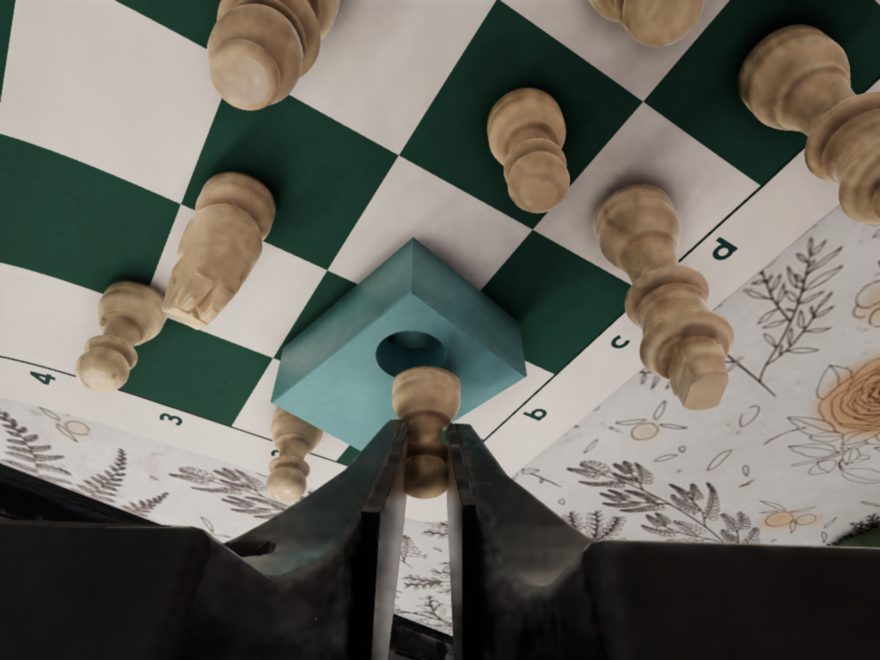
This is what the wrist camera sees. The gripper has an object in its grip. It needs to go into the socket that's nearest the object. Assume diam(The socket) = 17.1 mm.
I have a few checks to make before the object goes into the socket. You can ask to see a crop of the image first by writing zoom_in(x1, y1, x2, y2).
zoom_in(330, 310, 580, 560)
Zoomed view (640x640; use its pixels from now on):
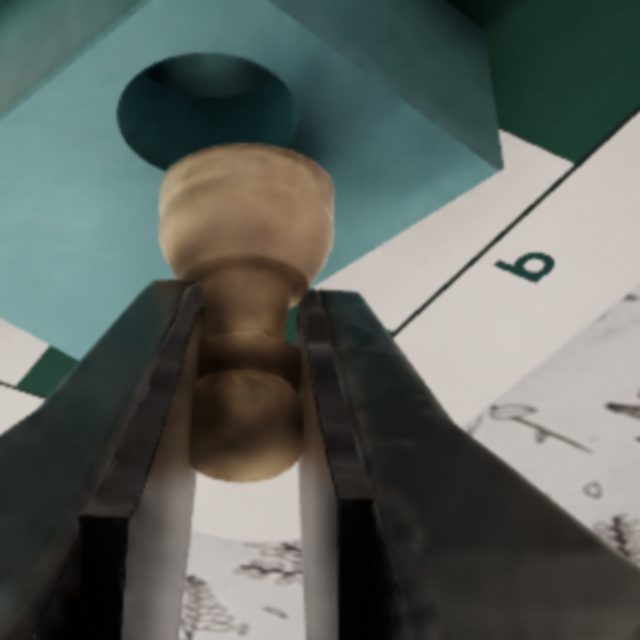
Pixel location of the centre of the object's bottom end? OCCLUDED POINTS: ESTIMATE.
(247, 189)
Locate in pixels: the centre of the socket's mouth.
(207, 118)
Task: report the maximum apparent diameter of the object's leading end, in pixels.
175 px
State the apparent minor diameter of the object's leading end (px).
93 px
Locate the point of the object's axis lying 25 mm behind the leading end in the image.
(240, 440)
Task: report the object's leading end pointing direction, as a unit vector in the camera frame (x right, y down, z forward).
[0.01, -0.80, 0.60]
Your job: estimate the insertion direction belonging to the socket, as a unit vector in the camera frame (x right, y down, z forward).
[-0.01, -0.69, 0.73]
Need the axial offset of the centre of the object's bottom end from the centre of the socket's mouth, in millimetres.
5.3 mm
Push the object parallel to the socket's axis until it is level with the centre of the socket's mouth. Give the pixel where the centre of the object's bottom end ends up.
(247, 148)
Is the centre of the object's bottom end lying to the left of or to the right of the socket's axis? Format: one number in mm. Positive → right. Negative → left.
3.9
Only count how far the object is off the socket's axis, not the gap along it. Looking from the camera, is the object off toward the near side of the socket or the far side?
Far side
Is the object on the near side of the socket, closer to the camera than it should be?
No
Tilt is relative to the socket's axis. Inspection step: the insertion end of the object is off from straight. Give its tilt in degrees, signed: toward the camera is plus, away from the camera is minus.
10°
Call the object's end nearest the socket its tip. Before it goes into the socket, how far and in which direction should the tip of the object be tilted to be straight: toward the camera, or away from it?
10° away from the camera
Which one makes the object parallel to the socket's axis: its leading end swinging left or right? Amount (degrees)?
left, 1 degree
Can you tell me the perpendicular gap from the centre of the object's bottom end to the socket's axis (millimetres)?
5.6 mm
